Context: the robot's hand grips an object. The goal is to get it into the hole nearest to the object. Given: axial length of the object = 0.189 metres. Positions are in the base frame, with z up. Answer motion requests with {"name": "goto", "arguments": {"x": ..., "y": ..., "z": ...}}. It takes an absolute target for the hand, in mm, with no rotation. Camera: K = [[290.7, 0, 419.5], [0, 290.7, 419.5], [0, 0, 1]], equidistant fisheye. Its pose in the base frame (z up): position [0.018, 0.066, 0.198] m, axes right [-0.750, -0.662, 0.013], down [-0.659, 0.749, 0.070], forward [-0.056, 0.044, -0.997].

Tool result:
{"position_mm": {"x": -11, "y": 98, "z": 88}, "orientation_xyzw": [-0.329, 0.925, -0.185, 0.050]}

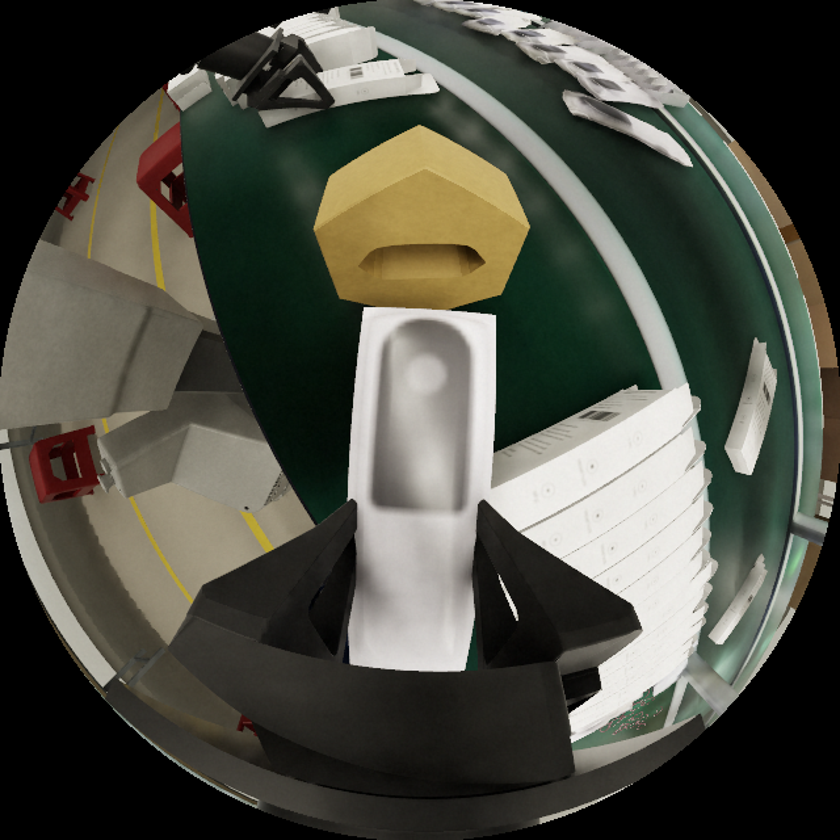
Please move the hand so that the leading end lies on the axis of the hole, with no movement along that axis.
{"name": "goto", "arguments": {"x": -9, "y": 99, "z": 91}}
